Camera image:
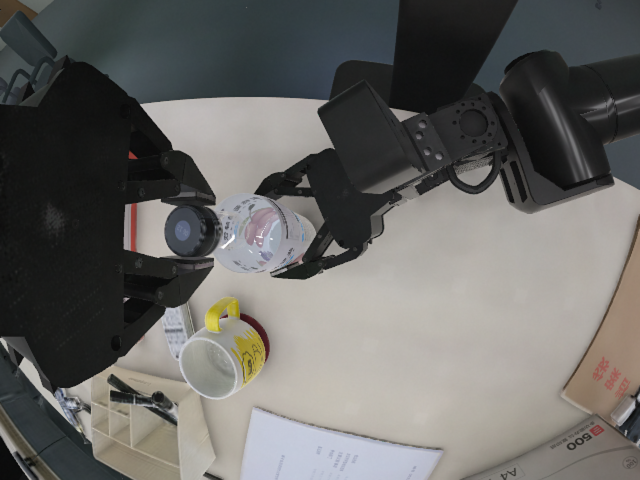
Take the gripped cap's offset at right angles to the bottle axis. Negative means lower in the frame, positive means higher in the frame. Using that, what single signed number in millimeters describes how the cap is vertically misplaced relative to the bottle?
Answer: -2.9 mm
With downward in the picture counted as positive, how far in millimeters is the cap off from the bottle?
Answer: +2.9 mm
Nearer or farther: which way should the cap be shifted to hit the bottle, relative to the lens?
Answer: Nearer
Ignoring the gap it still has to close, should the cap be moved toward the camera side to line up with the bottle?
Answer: Yes
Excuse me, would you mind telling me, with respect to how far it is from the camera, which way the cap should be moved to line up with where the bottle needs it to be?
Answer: Nearer the camera
